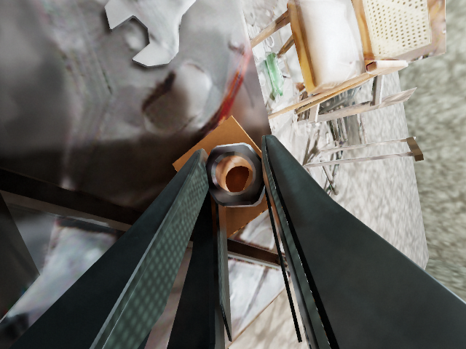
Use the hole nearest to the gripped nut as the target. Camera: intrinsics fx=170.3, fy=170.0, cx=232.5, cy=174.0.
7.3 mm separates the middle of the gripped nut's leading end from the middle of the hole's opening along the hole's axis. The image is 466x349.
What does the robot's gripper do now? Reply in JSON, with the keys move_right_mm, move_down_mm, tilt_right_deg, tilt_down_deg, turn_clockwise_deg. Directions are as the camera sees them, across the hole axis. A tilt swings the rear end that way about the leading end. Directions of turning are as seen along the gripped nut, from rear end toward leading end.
{"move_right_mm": -9.9, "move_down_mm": -3.7, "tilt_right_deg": 1, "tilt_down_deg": 7, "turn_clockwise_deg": 0}

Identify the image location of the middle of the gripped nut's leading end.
(241, 181)

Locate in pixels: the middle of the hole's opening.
(222, 174)

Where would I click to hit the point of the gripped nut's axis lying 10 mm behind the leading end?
(236, 176)

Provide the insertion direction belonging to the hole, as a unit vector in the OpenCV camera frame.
[0.20, 0.09, 0.98]

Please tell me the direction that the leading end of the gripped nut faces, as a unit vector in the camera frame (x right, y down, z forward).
[0.21, 0.22, 0.95]

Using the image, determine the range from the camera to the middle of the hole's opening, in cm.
7.9 cm

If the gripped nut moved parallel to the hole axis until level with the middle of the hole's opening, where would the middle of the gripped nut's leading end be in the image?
(243, 182)

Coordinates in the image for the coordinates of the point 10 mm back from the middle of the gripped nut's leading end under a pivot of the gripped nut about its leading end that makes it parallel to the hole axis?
(236, 179)

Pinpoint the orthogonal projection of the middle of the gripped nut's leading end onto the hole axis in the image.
(217, 172)
